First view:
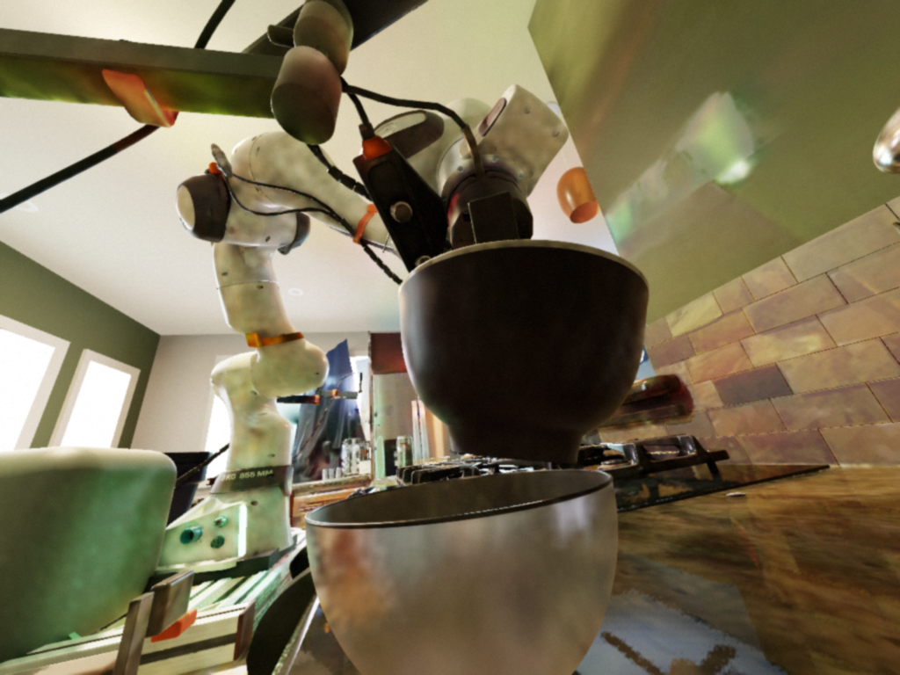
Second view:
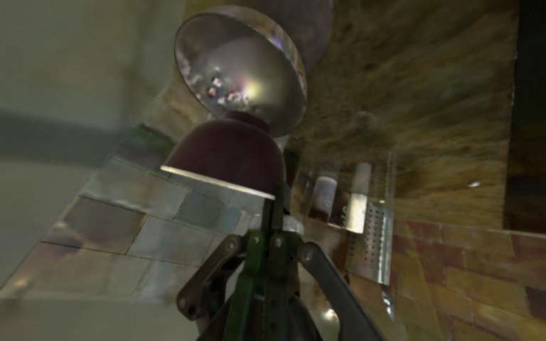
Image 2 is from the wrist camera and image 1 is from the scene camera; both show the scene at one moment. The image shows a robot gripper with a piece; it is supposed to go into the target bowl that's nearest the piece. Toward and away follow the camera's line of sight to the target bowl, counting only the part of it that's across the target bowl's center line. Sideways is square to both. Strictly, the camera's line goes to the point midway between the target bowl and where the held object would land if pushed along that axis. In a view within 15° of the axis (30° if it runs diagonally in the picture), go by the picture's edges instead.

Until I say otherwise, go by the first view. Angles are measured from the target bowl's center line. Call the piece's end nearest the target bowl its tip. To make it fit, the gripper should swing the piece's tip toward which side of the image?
Right

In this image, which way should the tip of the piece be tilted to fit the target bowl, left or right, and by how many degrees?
Right, 11 degrees

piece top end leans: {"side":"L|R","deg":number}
{"side":"R","deg":11}

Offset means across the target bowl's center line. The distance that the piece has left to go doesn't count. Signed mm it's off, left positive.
-24.4 mm

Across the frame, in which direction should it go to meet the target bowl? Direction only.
left

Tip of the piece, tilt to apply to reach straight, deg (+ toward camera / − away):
3°

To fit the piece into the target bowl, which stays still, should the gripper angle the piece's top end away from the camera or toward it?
Angle the top end 3 degrees away from the camera.

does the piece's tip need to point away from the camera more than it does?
no

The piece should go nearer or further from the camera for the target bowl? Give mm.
Further, 6.2 mm.

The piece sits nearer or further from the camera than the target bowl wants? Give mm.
Nearer, 6.2 mm.

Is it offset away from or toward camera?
Toward
